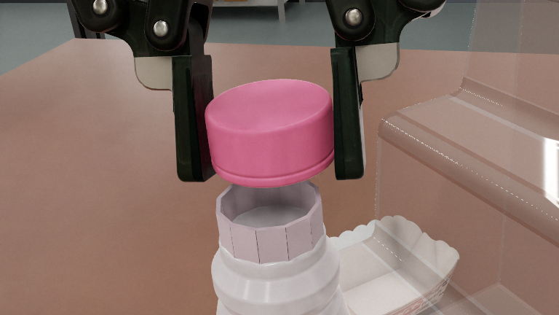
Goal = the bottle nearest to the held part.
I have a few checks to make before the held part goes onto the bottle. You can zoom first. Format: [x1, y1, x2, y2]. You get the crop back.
[200, 70, 400, 270]
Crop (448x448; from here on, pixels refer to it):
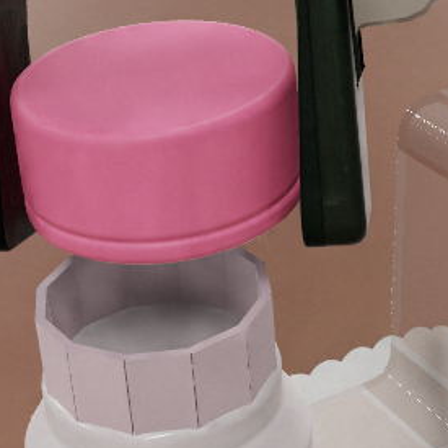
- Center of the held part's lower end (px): [166, 194]
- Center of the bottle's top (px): [152, 290]
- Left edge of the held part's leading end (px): [27, 212]
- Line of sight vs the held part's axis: 62 degrees
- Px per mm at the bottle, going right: 7.1
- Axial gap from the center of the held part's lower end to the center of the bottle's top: 11.2 mm
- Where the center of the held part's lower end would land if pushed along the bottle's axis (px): [173, 262]
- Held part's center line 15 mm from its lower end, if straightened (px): [155, 98]
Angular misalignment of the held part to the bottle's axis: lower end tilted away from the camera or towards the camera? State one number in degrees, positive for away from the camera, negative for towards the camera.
0
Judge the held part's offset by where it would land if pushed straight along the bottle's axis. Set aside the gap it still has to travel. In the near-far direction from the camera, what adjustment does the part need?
Move it nearer the camera.
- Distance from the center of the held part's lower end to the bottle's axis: 7.8 mm
